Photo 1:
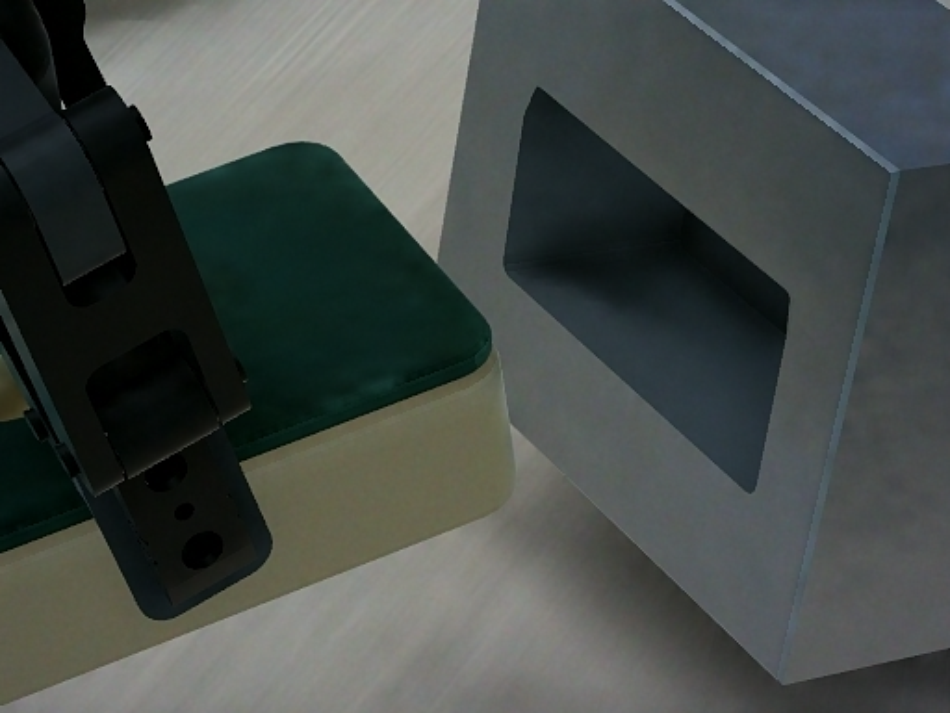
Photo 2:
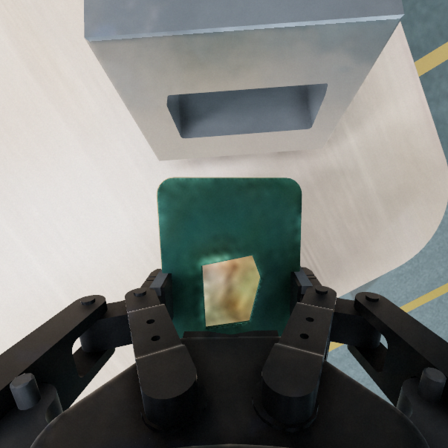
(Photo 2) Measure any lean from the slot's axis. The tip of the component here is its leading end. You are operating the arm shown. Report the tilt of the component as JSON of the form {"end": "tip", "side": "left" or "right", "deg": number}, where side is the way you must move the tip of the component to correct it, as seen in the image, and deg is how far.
{"end": "tip", "side": "left", "deg": 4}
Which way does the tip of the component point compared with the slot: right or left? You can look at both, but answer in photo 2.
Right
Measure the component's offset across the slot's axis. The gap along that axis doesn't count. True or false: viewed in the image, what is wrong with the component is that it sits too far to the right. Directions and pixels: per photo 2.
False
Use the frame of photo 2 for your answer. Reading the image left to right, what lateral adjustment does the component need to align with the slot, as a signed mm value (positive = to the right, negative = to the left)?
+11.8 mm
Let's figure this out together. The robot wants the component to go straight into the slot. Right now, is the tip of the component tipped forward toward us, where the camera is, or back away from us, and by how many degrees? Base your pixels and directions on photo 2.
Forward toward us, 16 degrees.
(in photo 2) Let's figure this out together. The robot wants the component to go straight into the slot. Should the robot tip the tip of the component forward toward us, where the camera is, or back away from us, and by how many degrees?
Back away from us, 16 degrees.
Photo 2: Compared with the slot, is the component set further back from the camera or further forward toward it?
Further back
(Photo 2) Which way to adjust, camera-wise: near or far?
Near.
